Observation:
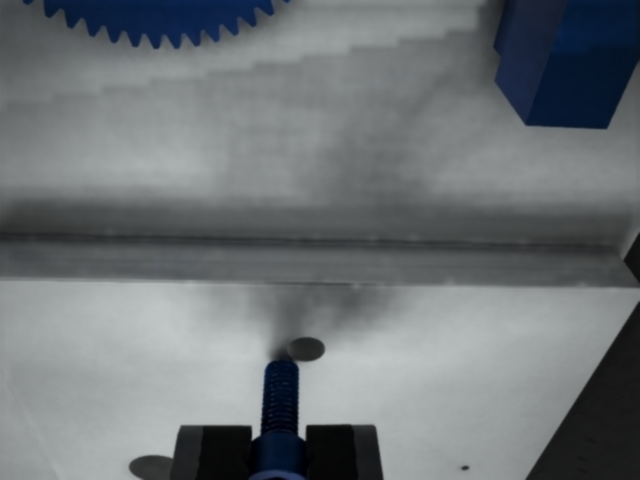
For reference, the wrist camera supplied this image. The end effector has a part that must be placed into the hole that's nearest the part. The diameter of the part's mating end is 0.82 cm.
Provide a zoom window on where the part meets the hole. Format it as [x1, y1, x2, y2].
[210, 290, 400, 480]
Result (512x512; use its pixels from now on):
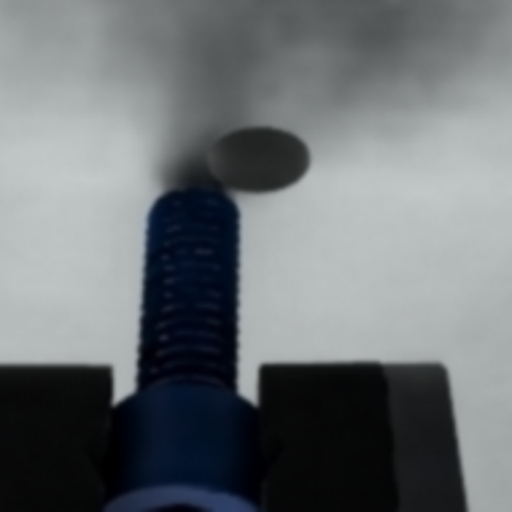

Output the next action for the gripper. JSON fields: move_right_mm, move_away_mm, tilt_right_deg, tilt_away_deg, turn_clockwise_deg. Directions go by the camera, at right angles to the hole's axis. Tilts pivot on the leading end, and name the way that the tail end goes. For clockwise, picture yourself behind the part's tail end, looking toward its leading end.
{"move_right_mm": 5.8, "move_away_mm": -4.1, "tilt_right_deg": 0, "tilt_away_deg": 1, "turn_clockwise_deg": 0}
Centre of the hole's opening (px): (259, 161)
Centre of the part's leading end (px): (193, 212)
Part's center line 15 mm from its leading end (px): (187, 364)
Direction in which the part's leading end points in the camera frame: [-0.02, -0.63, 0.77]
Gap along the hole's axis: 2.4 mm
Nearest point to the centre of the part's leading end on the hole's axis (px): (259, 183)
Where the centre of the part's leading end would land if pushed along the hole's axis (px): (194, 190)
